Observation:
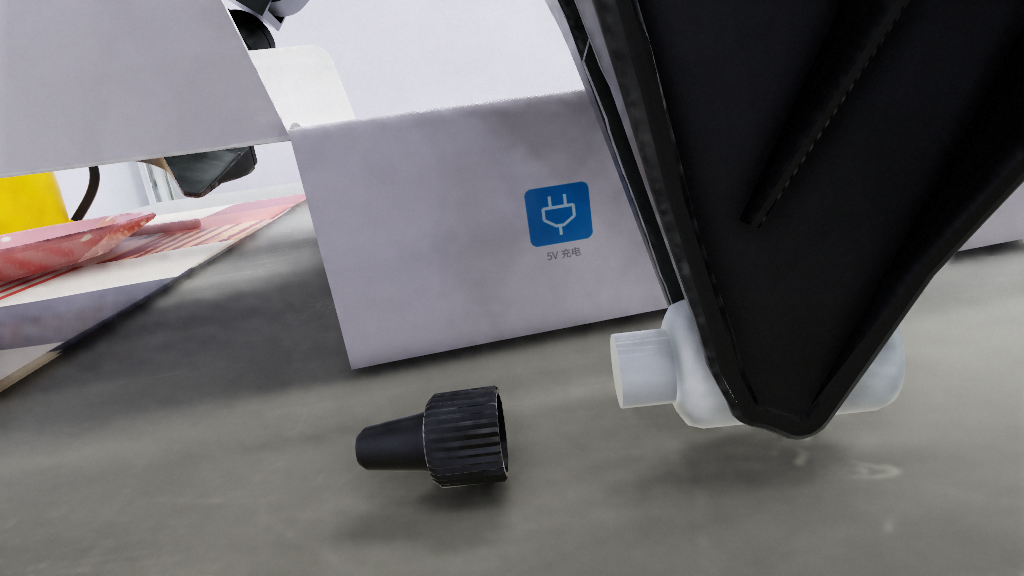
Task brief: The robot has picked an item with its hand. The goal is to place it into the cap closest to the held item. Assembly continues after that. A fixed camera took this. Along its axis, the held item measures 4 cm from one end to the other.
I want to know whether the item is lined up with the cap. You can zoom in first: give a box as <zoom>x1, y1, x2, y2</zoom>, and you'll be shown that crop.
<zoom>410, 220, 760, 570</zoom>
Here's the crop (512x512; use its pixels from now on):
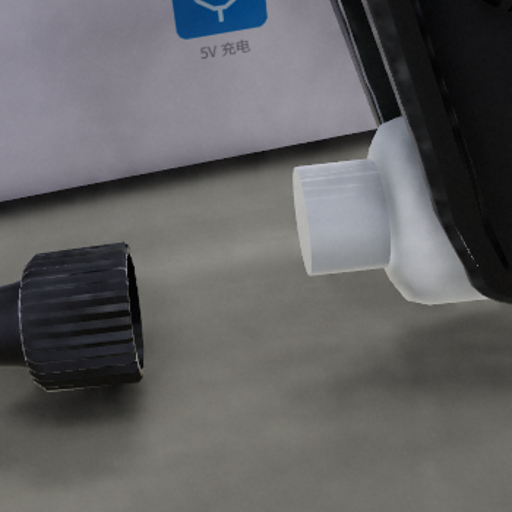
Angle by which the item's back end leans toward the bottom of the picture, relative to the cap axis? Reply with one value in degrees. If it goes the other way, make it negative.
1
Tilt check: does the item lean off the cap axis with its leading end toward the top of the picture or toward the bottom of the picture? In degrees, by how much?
Up, 1°
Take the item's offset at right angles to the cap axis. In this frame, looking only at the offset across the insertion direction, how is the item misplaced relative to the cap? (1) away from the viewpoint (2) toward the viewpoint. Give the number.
2
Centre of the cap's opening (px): (135, 310)
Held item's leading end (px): (301, 221)
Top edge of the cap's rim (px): (128, 252)
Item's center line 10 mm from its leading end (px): (393, 210)
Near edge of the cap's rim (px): (130, 312)
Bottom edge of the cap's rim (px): (142, 369)
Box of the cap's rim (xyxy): [126, 252, 143, 369]
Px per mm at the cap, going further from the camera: 0.8
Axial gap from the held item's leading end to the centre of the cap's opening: 19.5 mm
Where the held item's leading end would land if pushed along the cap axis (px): (125, 243)
